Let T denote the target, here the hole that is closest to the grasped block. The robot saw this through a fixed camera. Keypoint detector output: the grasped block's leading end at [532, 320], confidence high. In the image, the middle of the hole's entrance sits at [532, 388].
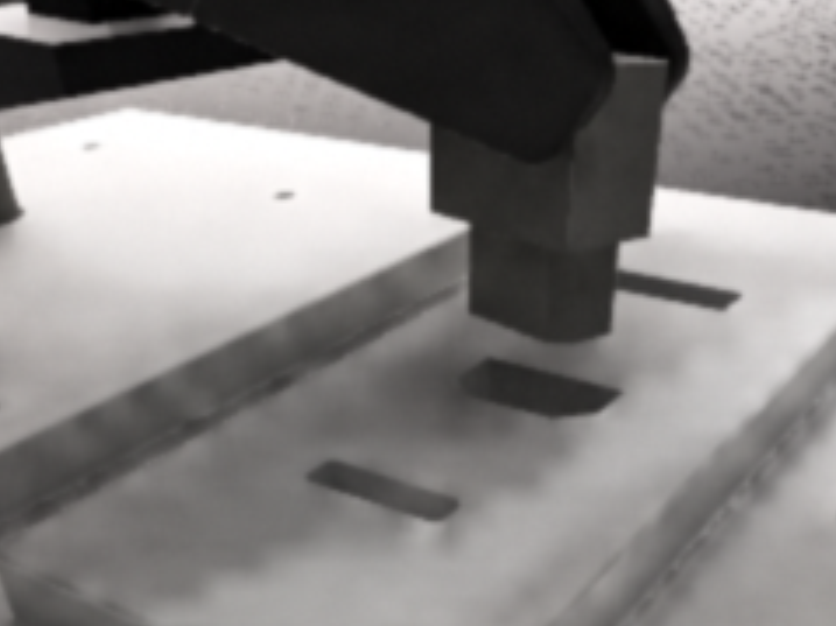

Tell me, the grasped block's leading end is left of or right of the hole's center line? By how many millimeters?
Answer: 0.0 mm

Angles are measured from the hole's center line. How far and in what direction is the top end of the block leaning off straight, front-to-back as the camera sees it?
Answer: 4° away from the camera

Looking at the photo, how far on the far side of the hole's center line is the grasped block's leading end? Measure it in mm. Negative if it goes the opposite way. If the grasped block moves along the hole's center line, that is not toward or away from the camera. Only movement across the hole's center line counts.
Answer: 0.4
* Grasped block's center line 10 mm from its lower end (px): [537, 226]
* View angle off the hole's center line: 65°
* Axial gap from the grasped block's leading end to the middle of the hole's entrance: 7.9 mm
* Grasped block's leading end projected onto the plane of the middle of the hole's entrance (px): [532, 387]
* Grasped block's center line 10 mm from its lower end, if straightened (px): [532, 228]
